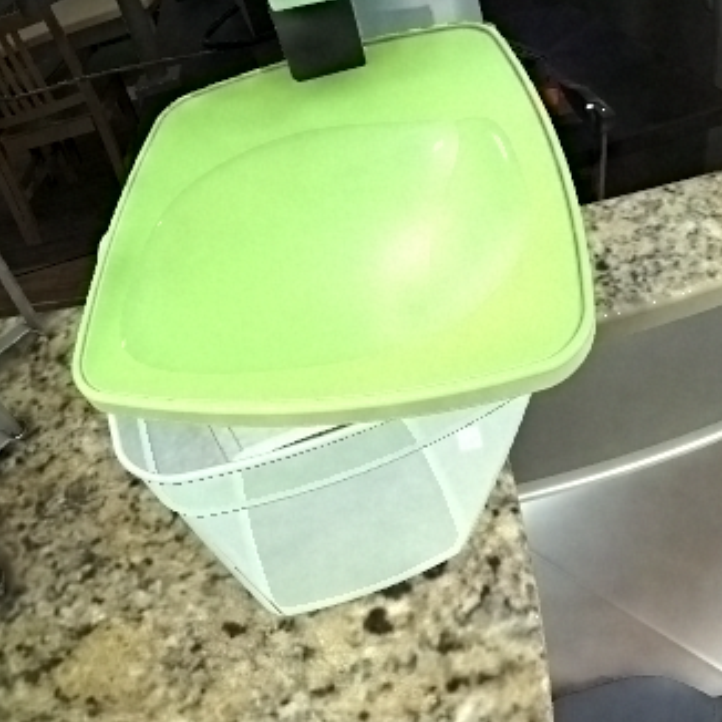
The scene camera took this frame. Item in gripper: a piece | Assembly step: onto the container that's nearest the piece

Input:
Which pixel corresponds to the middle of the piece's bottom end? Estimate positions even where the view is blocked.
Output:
(322, 199)
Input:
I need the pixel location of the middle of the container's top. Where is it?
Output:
(298, 258)
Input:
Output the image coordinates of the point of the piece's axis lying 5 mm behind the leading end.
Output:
(316, 184)
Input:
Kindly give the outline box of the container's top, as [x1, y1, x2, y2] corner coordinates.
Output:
[90, 115, 610, 510]
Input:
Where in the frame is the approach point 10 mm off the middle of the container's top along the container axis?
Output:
(290, 226)
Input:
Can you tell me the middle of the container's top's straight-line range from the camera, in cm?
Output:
14.7 cm
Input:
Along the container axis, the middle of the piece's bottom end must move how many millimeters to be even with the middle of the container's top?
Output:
16.0 mm
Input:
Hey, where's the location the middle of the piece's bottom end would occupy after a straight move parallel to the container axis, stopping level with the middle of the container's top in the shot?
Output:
(333, 254)
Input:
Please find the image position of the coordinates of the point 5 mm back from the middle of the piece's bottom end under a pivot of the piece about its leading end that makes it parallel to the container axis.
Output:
(318, 181)
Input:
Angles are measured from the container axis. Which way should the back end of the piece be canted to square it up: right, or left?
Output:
It should be canted right.
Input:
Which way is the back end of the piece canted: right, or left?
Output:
It's canted left.
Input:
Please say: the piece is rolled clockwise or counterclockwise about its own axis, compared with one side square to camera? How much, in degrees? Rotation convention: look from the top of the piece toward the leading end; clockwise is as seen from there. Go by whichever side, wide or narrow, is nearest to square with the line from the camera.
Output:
17° clockwise
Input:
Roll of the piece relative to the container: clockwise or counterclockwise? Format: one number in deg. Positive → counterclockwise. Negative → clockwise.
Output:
-25
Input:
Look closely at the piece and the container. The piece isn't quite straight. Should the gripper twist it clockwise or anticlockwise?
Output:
anticlockwise
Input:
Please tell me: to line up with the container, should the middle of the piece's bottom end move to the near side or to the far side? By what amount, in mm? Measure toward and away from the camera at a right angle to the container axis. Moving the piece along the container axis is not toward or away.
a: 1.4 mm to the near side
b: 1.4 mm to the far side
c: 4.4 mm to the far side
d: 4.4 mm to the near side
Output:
b
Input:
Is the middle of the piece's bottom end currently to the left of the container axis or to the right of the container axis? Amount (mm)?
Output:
8.9 mm right
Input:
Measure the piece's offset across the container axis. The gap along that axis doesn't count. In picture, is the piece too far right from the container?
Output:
Yes
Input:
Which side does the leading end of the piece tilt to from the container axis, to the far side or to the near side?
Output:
Far side
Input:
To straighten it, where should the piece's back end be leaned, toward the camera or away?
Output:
It should be leaned away from the camera.
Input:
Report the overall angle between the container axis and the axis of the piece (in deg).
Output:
13
